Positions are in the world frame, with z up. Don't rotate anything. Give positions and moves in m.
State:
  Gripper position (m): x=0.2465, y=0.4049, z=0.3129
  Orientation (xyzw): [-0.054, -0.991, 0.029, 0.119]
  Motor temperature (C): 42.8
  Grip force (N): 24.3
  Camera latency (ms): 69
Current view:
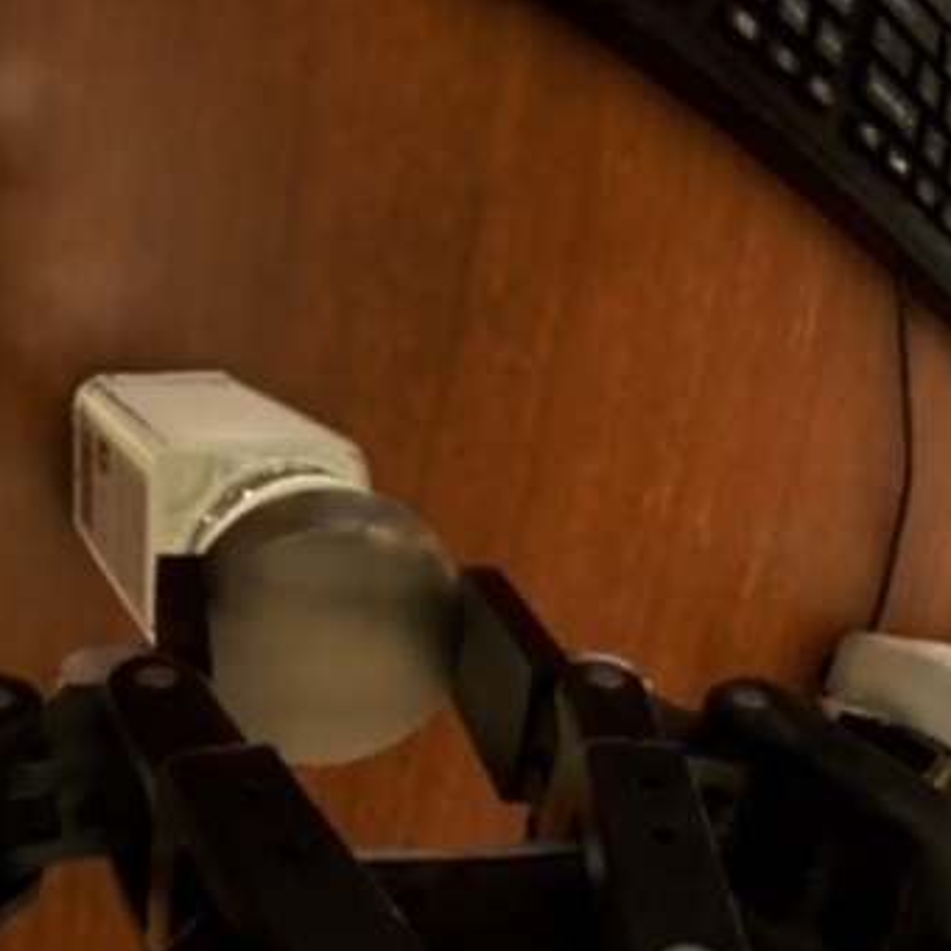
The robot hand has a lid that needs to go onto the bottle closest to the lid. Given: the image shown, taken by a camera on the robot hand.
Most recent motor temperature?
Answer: 42.8 C
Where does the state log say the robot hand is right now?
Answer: x=0.2465, y=0.4049, z=0.3129
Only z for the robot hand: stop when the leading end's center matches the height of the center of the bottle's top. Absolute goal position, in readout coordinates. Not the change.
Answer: x=0.2465, y=0.4049, z=0.3061
